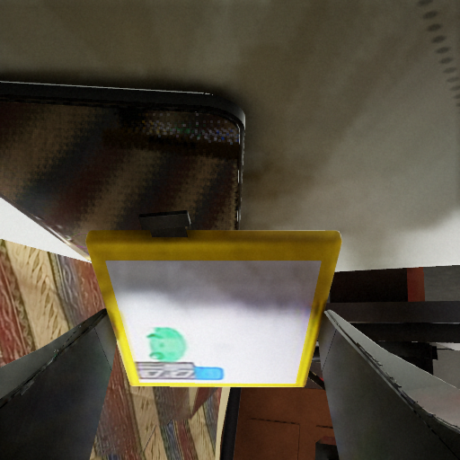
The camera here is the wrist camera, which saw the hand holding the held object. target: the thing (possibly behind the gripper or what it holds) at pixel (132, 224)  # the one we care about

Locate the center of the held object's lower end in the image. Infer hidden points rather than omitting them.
(215, 316)

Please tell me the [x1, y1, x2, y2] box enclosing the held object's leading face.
[84, 226, 341, 377]

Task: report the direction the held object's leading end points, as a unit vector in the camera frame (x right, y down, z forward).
[0.01, -0.72, 0.70]

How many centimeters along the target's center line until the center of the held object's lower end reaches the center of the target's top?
2.84 cm

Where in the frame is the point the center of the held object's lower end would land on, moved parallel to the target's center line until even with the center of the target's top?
(222, 230)

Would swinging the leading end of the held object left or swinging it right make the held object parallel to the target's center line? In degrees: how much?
1 deg left

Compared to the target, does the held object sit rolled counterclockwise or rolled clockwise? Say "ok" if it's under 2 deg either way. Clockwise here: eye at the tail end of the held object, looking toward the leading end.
ok

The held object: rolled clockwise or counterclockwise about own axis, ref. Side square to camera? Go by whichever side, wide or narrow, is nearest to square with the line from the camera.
Counterclockwise

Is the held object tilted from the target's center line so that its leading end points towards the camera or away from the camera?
Away

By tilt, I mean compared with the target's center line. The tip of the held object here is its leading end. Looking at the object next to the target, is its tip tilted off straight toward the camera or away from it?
Its tip is tilted off away from the camera.

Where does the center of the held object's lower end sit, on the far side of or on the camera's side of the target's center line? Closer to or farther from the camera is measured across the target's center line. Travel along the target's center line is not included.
Camera's side

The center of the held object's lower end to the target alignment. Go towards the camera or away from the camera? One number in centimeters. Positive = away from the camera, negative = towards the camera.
0.43

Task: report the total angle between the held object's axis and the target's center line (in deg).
28
